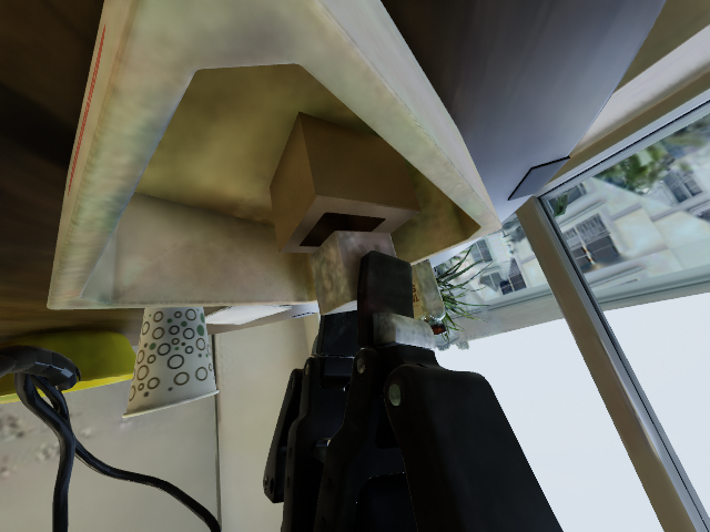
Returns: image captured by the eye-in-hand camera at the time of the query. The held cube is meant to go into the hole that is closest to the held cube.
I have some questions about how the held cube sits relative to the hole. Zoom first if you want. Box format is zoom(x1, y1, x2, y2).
zoom(230, 140, 420, 330)
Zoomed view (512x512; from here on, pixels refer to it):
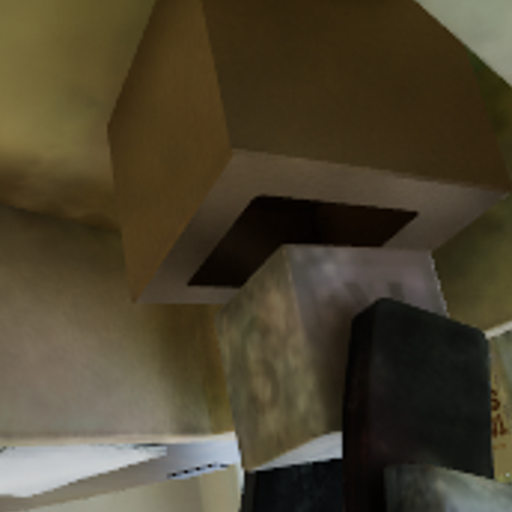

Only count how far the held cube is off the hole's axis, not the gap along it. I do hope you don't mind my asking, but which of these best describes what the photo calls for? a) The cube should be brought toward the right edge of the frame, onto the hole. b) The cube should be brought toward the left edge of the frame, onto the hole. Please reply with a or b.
b

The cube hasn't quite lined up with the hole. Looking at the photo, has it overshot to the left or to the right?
It has overshot to the right.

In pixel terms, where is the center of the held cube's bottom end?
(318, 282)

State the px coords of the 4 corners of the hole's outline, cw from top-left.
(256, 194), (422, 211), (330, 289), (184, 286)

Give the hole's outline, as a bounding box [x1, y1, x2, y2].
[184, 194, 422, 289]

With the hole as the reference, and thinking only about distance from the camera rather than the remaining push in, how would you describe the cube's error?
Further from the camera than the target

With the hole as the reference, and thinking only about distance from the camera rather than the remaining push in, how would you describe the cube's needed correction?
Closer to the camera

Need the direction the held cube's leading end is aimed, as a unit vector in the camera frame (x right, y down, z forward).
[-0.22, -0.94, 0.27]

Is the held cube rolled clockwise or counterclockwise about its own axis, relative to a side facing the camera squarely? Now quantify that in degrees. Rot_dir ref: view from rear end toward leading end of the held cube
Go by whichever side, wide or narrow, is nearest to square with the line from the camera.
Clockwise, 34°

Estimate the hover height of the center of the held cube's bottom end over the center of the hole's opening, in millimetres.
5.3 mm

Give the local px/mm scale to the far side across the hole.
2.4

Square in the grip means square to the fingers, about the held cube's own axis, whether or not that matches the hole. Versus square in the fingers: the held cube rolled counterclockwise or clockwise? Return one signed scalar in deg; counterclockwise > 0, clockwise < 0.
0

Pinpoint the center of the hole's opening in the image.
(299, 250)

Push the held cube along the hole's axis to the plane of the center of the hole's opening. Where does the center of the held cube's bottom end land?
(312, 256)

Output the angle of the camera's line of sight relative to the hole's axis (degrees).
65°
